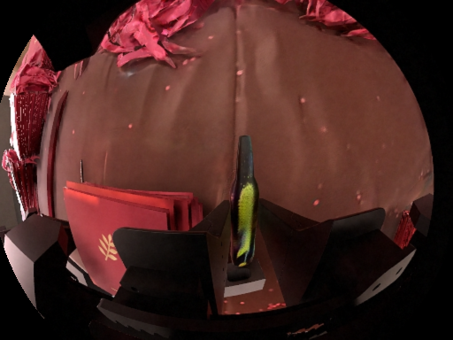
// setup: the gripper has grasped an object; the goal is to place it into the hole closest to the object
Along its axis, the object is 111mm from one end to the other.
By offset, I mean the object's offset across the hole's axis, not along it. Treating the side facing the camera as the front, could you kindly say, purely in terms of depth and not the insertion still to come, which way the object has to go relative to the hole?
Toward the front
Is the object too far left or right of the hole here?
right
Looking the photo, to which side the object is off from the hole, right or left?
Right
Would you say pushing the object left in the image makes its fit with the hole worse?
No
